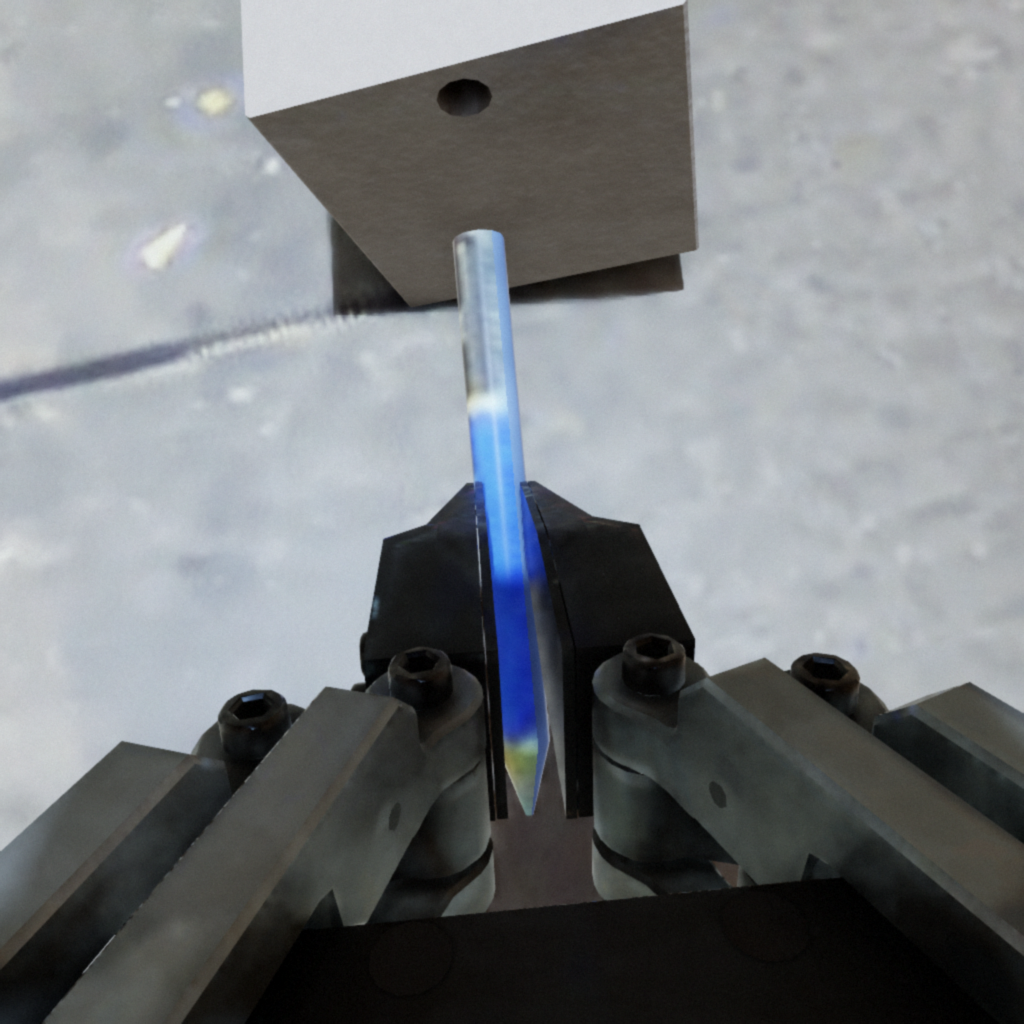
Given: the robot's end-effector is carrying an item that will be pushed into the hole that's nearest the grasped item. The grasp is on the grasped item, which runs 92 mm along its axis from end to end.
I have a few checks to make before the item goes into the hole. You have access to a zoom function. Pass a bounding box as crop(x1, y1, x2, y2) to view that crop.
crop(240, 0, 670, 430)
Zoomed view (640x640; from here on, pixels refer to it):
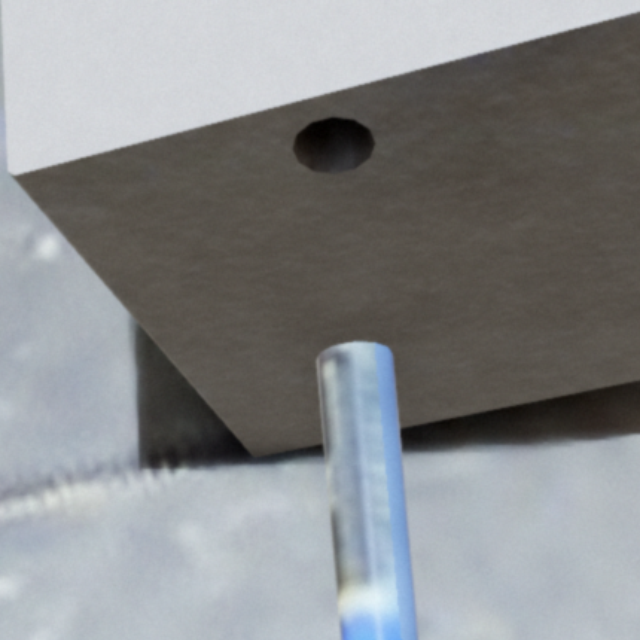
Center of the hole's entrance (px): x=333, y=146
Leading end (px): x=354, y=357
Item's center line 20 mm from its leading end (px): x=370, y=537
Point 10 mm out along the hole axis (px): x=341, y=226
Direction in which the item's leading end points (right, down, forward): [-0.09, -0.99, 0.07]
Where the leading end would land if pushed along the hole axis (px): x=335, y=157
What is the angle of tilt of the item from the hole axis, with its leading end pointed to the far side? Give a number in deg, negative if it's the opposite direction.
-8
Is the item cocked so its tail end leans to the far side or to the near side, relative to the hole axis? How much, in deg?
8° to the far side
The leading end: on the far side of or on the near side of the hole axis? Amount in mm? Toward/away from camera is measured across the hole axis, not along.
2 mm to the far side
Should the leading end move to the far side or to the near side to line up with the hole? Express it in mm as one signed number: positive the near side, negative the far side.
2
